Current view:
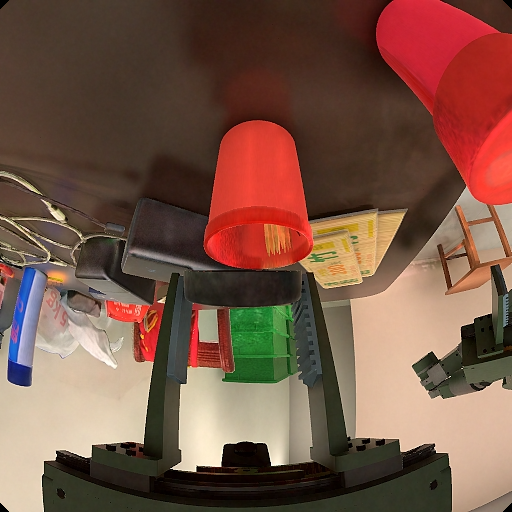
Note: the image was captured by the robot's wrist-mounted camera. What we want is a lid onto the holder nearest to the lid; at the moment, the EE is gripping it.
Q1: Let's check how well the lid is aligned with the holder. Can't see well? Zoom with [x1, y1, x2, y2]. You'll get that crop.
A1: [140, 150, 360, 370]
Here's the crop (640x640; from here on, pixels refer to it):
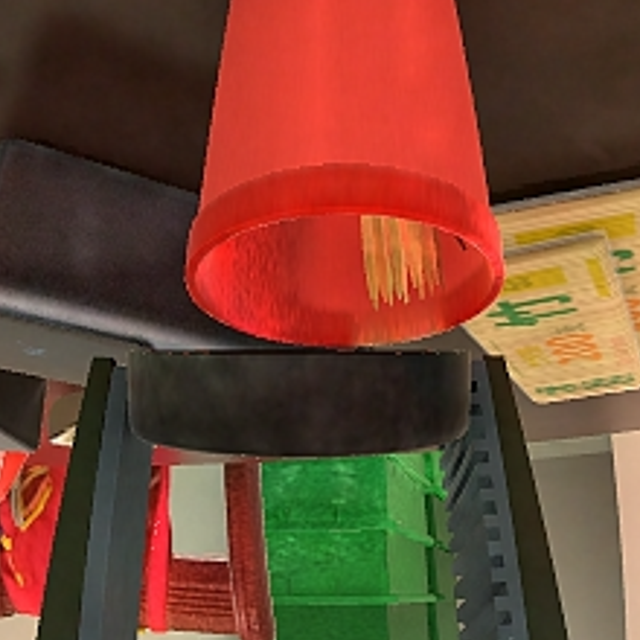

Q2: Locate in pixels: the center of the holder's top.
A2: (345, 292)

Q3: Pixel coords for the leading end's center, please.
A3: (299, 351)

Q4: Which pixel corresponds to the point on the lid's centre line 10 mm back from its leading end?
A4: (299, 416)

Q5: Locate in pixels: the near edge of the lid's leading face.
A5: (292, 354)

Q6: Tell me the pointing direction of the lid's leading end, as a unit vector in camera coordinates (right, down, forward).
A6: [0.00, -1.00, 0.05]

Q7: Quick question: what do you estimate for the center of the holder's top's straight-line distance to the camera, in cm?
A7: 11.3 cm

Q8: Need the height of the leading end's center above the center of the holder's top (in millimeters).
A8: 9.8

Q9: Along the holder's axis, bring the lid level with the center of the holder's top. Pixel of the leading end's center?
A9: (300, 293)

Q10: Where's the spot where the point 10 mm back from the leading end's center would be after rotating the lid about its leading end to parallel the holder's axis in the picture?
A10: (298, 414)

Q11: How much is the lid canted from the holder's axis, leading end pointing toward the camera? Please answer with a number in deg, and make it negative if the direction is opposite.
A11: 21

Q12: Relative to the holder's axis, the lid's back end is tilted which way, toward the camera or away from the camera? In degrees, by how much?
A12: 21° away

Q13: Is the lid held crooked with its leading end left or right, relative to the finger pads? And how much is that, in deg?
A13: 0°

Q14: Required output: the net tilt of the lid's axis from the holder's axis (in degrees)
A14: 21
